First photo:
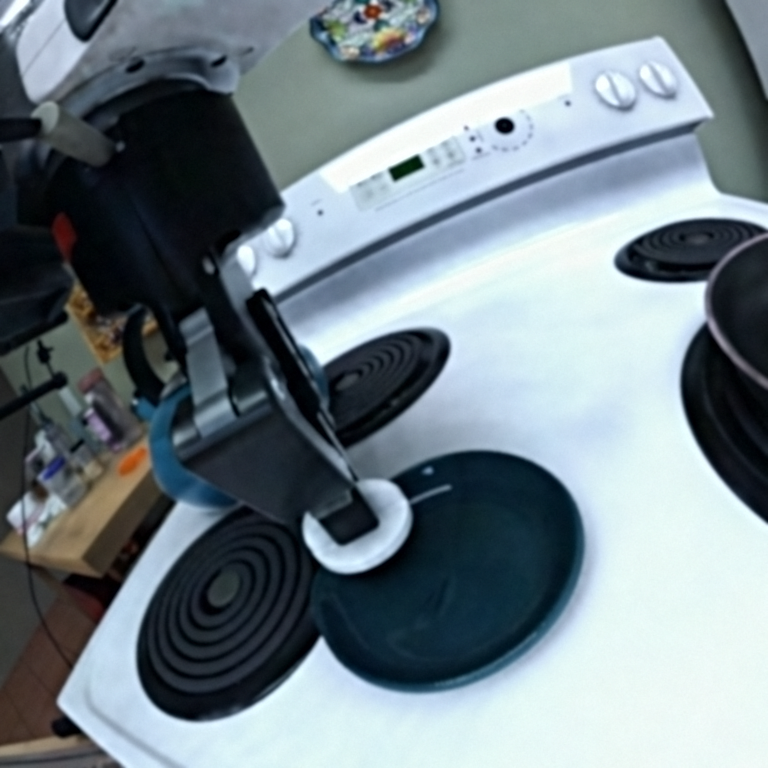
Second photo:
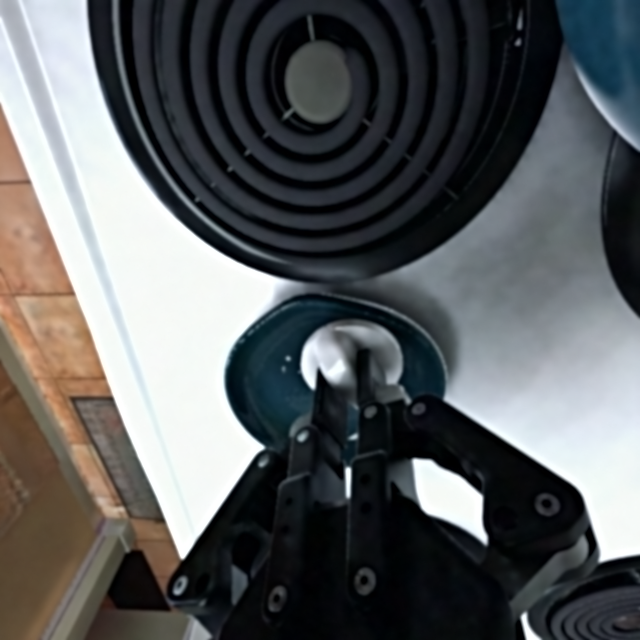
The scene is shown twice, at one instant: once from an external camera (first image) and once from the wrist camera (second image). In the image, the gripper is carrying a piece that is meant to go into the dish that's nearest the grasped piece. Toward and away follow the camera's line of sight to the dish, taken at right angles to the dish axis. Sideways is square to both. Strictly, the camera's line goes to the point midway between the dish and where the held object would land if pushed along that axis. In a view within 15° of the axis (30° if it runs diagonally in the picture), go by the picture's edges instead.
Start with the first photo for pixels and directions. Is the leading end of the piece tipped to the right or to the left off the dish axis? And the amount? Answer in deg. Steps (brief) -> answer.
Leading end at (361, 528)
10 mm back along its center line: (352, 515)
If it were straight, that would be at (351, 515)
The difference has a component of 1.3 px to the right
At about 2.15 px/mm, that's 1.3 / 2.15 = 0.6 mm
Its tail end leans asin(0.6 / 10) = 3° that way, so its leading end points to the left
Answer: 3° left
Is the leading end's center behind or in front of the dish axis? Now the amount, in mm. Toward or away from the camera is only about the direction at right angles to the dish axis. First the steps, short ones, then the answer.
The first photo: leading end at (361, 528), dish at (432, 548)
The second photo: leading end at (351, 360), dish at (333, 396)
Let g be the gap along the axis, d the offset away from the first photo's camera, and s the offset to the right in the first photo
s ≈ -20.0 mm
In the first photo it looks 26.6 mm out along the axis: 0.68 g + 0.73 d + 0.06 s = 26.6
In the second photo it looks -18.4 mm out along the axis: 0.66 g - 0.49 d + 0.58 s = -18.4
Solving: g = 10.6 mm, d = 28.2 mm
Answer: 28.2 mm behind
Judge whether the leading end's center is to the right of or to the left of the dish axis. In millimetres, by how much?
20.0 mm left
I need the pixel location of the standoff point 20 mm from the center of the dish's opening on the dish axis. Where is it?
(413, 521)
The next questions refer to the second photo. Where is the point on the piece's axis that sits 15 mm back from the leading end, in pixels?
(352, 380)
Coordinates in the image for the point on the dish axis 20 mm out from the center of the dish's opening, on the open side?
(332, 420)
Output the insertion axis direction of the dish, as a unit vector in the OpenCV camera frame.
[0.05, -0.50, 0.87]
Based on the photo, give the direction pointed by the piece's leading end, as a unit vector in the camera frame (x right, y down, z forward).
[0.05, -0.56, 0.83]
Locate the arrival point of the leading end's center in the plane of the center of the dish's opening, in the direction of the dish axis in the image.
(351, 348)
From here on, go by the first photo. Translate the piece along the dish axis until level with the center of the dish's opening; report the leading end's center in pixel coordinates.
(372, 541)
